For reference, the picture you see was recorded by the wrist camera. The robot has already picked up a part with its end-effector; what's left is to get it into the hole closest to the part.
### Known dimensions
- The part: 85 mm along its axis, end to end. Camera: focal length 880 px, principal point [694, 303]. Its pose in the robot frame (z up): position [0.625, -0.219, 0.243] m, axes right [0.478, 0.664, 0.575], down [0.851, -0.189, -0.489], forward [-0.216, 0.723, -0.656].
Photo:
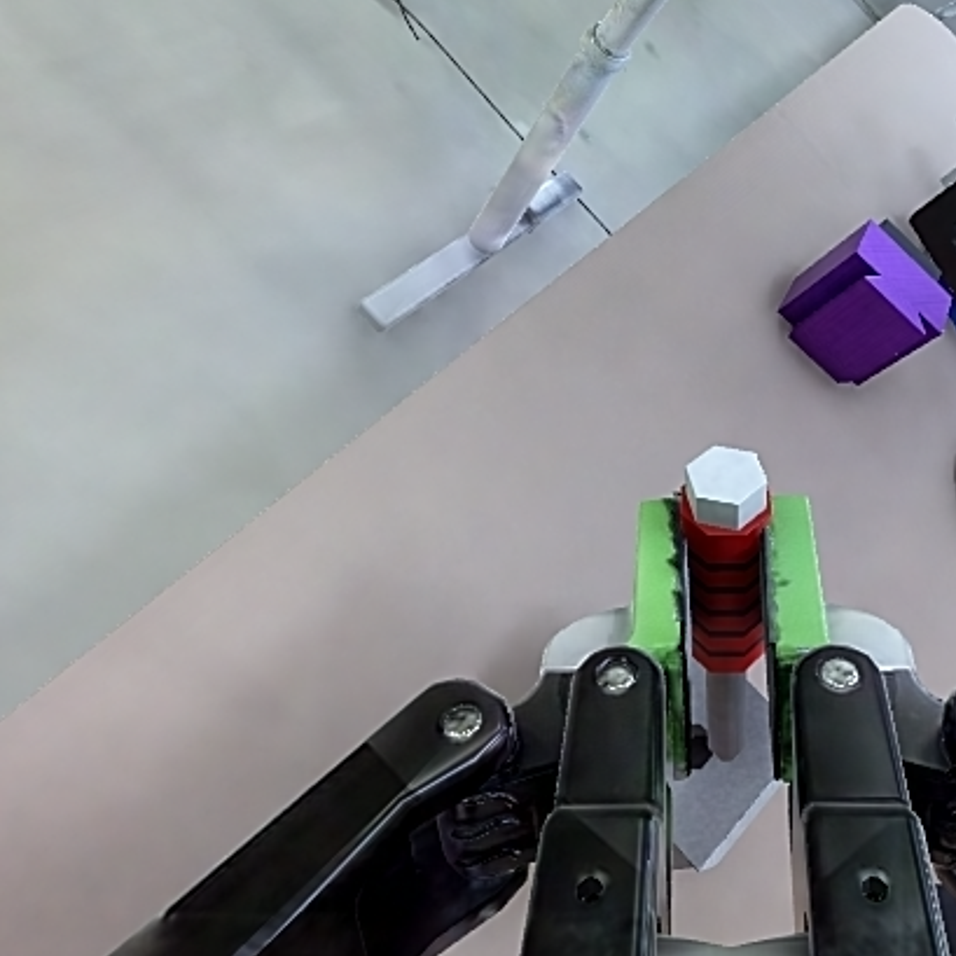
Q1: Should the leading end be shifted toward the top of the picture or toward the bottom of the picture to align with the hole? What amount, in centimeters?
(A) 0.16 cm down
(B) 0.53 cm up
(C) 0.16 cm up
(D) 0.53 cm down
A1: C

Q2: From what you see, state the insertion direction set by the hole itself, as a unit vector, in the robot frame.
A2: [0.30, 0.58, -0.75]

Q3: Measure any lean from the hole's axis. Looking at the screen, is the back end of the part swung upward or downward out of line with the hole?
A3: upward

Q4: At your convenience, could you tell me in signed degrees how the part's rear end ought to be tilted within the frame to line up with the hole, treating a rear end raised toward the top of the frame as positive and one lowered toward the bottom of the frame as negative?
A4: -24°

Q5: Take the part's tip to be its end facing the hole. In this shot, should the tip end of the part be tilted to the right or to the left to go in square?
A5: It should be tilted to the right.

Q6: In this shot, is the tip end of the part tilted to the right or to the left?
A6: It's tilted to the left.

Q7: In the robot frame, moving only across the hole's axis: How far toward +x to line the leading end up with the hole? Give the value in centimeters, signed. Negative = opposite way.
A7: -0.50

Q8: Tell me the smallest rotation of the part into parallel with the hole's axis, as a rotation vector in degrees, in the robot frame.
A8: [14, 13, 15]

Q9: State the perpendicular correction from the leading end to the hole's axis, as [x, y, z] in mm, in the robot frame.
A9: [-5.0, -4.2, -5.2]

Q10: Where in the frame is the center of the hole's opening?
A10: [692, 746]

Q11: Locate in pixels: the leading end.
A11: [726, 751]

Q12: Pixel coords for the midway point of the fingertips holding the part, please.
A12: [723, 542]

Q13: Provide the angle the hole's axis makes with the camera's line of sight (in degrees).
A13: 7 deg

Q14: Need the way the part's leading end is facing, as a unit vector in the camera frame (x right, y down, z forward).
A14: [0.02, 0.82, 0.57]

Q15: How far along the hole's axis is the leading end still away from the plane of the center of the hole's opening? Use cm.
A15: Can't tell exactly from nearly end-on: probably 0.00 to 1.30 cm. A side view would help.

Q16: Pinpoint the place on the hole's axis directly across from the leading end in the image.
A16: [688, 743]

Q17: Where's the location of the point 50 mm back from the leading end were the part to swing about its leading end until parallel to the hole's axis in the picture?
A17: [706, 727]

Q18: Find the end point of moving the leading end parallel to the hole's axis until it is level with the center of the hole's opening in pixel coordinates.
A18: [728, 753]

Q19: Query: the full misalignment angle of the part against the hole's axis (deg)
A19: 24 deg
